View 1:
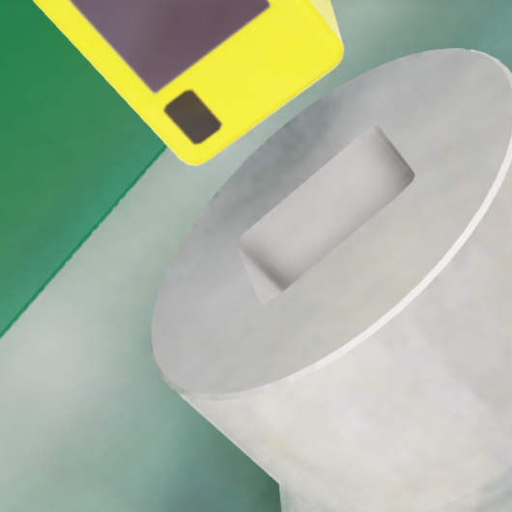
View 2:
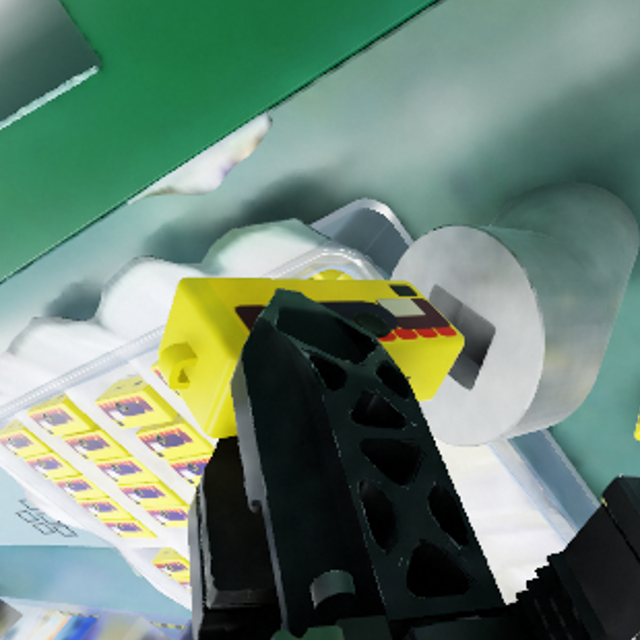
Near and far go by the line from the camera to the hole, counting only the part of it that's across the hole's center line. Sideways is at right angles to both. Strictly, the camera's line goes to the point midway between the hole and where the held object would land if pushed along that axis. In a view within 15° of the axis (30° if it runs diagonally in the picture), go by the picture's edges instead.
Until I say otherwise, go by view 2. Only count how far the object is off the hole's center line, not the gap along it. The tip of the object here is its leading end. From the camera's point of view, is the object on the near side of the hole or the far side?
The near side.

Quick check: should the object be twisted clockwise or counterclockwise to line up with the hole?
counterclockwise

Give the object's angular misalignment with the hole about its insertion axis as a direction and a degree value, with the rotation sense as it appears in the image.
clockwise 9 deg
